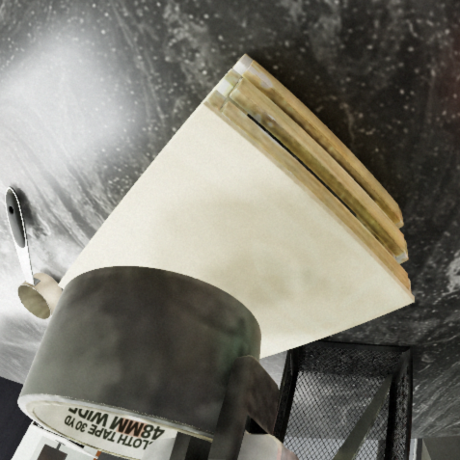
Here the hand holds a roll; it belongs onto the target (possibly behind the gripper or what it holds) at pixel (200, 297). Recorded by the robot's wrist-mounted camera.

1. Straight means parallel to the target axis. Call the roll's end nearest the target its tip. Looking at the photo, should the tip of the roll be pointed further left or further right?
It should be pointed further right.

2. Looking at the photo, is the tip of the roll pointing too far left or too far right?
It's pointing too far left.

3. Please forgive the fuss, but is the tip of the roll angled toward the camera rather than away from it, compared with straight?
No

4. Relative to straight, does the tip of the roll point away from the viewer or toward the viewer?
away

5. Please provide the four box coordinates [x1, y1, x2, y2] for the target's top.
[56, 100, 416, 377]

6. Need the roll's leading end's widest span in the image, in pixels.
204 px

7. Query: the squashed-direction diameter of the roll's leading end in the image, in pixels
101 px

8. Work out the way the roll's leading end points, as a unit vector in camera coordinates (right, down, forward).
[0.16, -0.69, 0.70]

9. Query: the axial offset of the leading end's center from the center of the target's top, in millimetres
26 mm

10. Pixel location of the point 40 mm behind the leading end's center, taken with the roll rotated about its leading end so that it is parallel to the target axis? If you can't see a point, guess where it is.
(119, 415)

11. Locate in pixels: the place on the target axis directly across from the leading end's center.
(181, 343)

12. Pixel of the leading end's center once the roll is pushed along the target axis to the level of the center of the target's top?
(178, 286)

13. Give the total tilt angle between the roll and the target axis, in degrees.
9°

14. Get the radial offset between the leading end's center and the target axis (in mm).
11 mm
